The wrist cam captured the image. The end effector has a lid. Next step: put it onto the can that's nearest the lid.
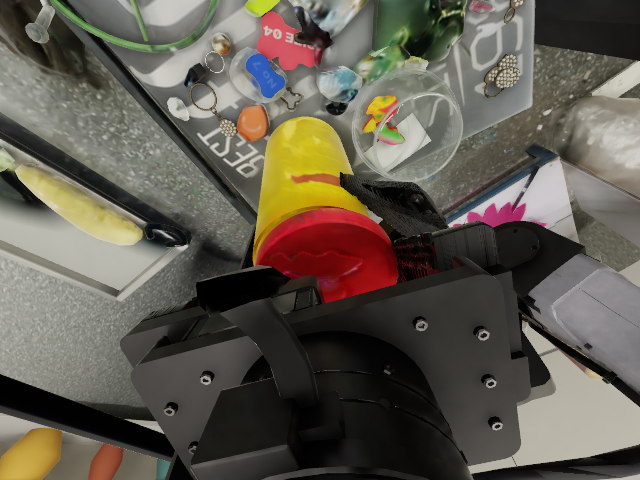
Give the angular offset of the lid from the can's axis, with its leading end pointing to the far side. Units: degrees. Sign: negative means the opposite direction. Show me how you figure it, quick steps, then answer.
Leading end at (325, 269)
10 mm back along its center line: (327, 279)
If it were straight, that would be at (327, 281)
The difference has a component of 1.0 px to the near side
At about 1.08 px/mm, that's 1.0 / 1.08 = 0.9 mm
Its back end leans asin(0.9 / 10) = 5° that way, so its leading end points to the far side
Final answer: +5
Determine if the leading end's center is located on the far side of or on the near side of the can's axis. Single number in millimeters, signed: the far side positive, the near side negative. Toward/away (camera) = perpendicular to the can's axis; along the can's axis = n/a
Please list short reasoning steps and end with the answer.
Leading end at (325, 269), can at (317, 258)
Gap along the axis ≈ 8.6 mm
Pushed straight on, it lands at (324, 259)
Its miss has a component of 1.7 px to the far side
Scale that way ≈ 1.08 px/mm
Offset = 1.7 / 1.08 = 1.6 mm
Final answer: +1.6
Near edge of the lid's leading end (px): (317, 209)
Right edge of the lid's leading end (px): (393, 258)
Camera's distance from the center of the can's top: 18.0 cm
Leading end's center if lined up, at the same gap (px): (318, 268)
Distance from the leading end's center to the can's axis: 4.6 mm
